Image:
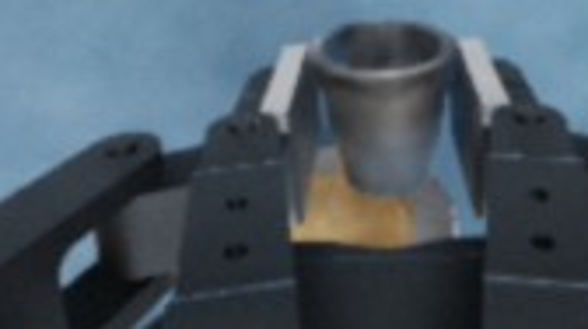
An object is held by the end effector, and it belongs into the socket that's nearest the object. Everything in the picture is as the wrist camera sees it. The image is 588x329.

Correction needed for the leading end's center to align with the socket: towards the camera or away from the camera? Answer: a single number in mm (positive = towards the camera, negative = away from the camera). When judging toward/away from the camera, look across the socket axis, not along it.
10.4

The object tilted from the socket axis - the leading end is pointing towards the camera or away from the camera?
Towards

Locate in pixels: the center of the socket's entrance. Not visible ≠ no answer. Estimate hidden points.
(338, 220)

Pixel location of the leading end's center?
(387, 172)

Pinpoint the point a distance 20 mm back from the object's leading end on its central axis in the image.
(384, 92)

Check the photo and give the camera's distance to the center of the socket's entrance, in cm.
15.6 cm

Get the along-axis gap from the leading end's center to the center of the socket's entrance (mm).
2.5

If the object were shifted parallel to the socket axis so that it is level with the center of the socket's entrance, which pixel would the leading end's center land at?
(388, 181)
